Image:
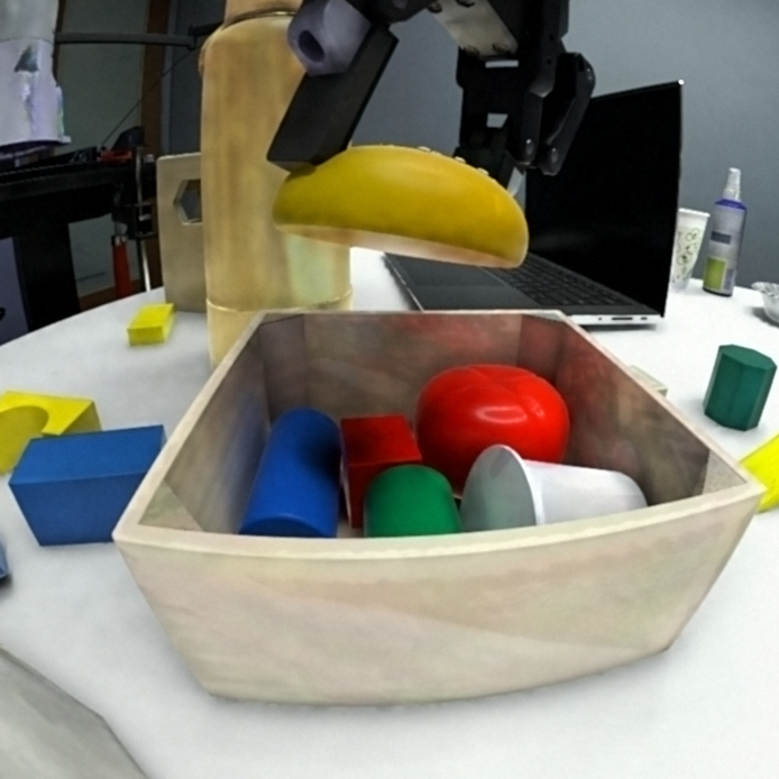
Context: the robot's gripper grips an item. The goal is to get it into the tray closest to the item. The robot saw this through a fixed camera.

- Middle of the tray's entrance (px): (438, 376)
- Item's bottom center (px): (396, 247)
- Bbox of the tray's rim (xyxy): [136, 312, 749, 525]
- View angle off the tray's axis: 65°
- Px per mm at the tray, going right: 3.5
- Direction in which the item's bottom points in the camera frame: [-0.16, 0.98, 0.12]
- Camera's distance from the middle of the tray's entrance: 12.5 cm
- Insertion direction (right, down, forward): [-0.04, 0.94, 0.34]
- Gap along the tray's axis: 35.7 mm
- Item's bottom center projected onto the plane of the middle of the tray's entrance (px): (393, 373)
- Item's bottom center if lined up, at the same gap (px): (446, 250)
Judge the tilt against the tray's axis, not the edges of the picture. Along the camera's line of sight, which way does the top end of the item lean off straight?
Away from the camera
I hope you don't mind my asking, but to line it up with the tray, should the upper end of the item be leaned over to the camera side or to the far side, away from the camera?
Camera side
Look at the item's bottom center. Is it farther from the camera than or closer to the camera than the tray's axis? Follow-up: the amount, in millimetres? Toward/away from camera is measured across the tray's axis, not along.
Farther, 1.0 mm
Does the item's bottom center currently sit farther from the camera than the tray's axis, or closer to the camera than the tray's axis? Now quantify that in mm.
Farther, 1.0 mm
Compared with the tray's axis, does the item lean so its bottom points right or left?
Left
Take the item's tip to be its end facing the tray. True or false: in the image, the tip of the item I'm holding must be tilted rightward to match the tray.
True
